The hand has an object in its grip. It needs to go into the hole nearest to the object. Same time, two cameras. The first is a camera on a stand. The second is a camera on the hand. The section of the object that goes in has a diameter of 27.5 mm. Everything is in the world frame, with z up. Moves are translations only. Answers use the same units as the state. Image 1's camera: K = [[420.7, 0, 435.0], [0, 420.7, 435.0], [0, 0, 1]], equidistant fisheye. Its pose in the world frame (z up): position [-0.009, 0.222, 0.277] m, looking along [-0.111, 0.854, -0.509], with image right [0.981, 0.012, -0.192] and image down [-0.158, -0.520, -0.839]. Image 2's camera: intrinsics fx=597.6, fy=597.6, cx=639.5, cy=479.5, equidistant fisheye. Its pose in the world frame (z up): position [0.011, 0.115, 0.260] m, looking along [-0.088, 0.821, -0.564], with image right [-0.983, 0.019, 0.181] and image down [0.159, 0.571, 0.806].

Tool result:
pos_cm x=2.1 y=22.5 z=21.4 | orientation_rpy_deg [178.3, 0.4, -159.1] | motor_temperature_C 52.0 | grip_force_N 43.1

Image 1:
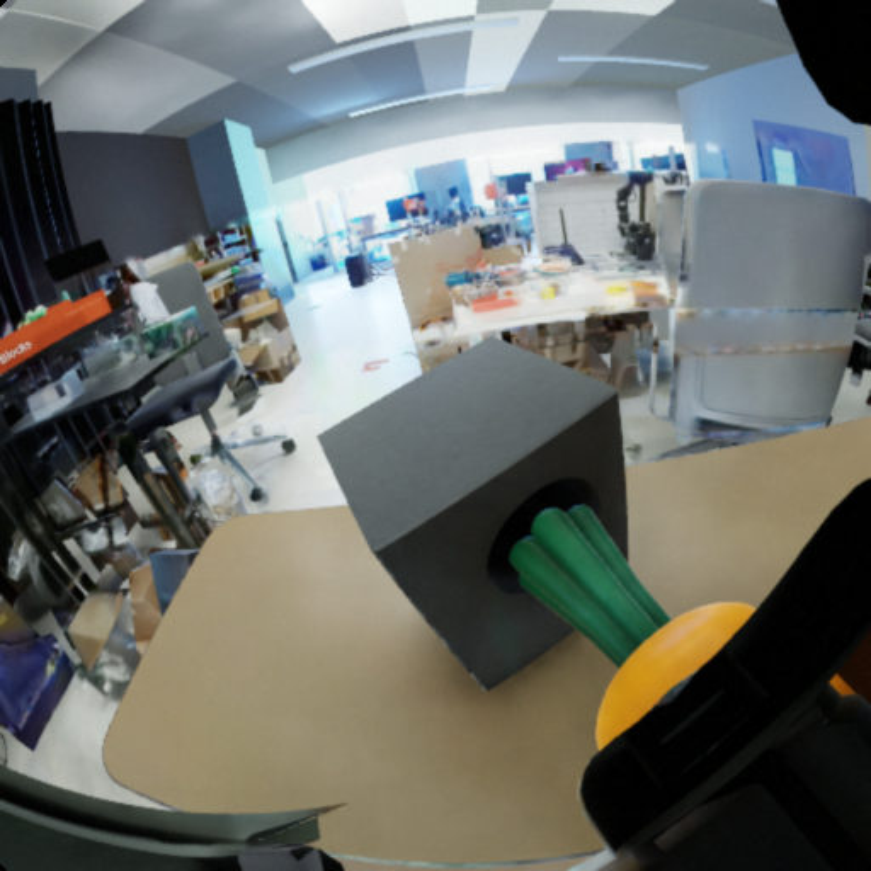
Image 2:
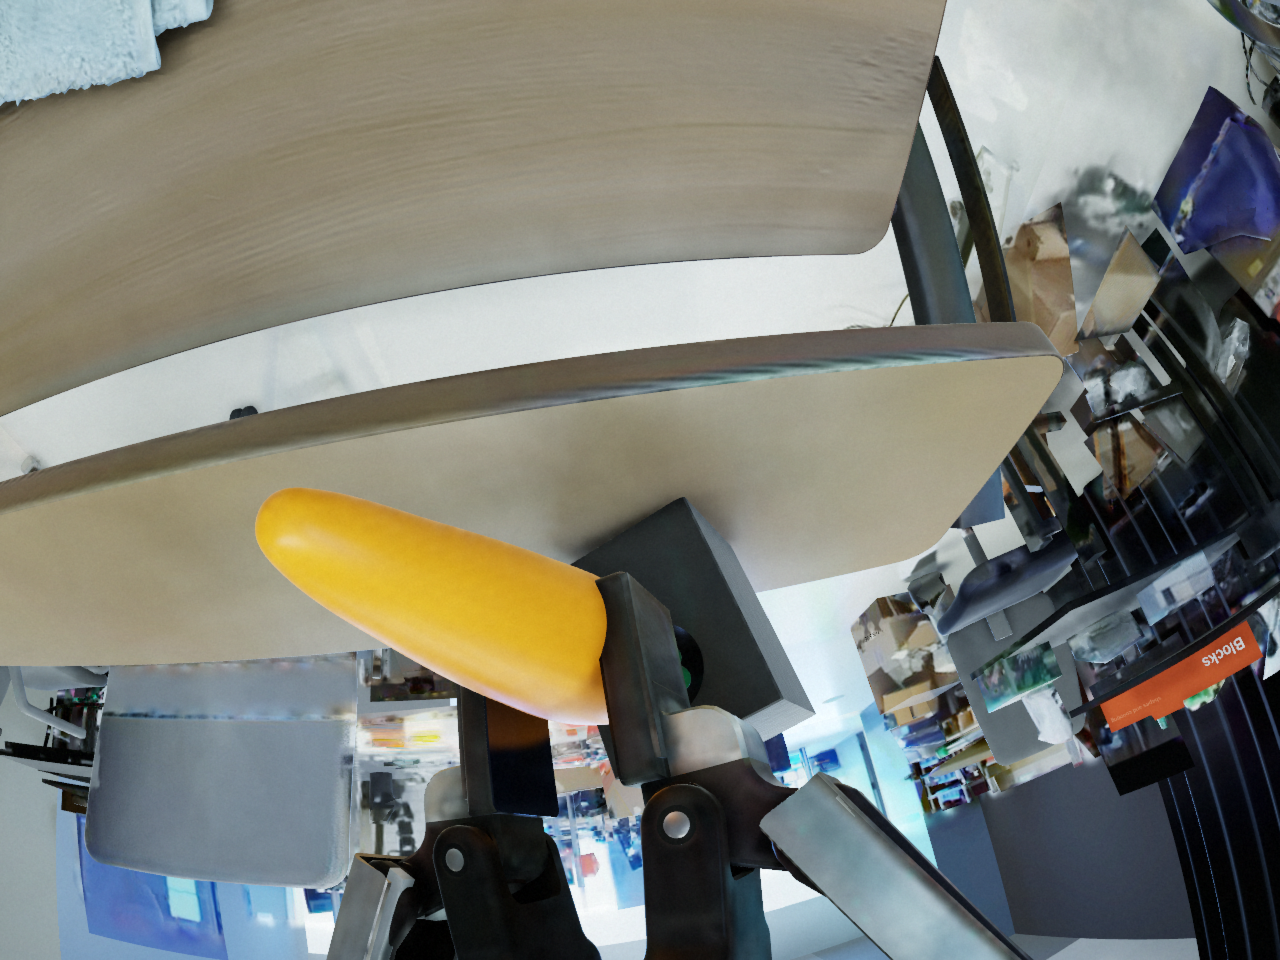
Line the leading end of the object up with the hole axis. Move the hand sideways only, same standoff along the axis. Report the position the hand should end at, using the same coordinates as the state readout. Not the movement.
x=2.2 y=22.6 z=21.1
